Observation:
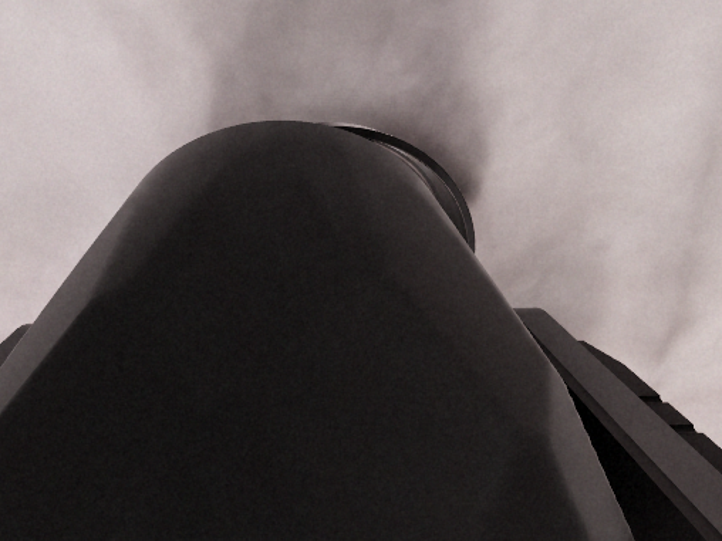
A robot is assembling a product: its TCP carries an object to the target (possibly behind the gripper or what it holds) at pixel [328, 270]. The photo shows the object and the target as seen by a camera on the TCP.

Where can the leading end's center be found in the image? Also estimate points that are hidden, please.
(282, 281)
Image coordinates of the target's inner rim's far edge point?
(335, 372)
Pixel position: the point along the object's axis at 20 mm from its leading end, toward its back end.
(280, 355)
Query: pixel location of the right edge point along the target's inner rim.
(467, 259)
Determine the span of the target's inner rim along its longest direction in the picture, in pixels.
276
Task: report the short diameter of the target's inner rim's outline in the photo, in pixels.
235
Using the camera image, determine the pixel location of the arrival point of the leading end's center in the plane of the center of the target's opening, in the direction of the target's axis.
(283, 242)
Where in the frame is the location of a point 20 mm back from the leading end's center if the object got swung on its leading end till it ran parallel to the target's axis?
(280, 347)
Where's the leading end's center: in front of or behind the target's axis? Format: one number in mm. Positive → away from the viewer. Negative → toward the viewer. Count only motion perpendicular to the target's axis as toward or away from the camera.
-10.4
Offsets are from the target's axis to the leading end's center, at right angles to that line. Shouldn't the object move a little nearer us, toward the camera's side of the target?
No
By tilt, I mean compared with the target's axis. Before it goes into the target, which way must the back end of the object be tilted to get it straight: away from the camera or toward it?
The back end must be tilted 6° toward the camera.
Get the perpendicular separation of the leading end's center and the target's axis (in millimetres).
16.0
